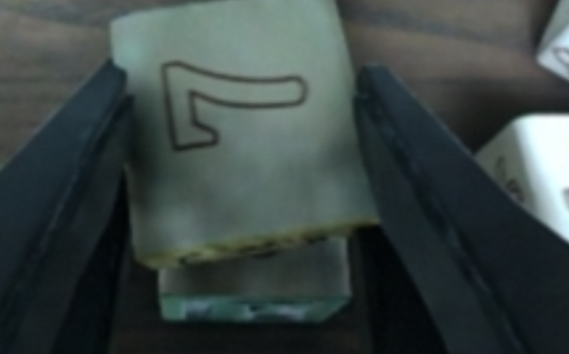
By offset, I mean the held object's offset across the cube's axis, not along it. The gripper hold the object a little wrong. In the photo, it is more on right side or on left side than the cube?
Left side
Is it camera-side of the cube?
No.
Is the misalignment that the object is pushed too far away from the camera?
Yes
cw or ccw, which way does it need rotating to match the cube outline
cw
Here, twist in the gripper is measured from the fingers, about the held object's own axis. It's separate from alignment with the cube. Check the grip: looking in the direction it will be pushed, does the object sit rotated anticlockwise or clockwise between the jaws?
It sits rotated anticlockwise between the jaws.
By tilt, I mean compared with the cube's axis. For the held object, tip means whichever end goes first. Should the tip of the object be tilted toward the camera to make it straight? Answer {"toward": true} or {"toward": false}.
{"toward": true}
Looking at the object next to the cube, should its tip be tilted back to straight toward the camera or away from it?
Its tip should be tilted back toward the camera.
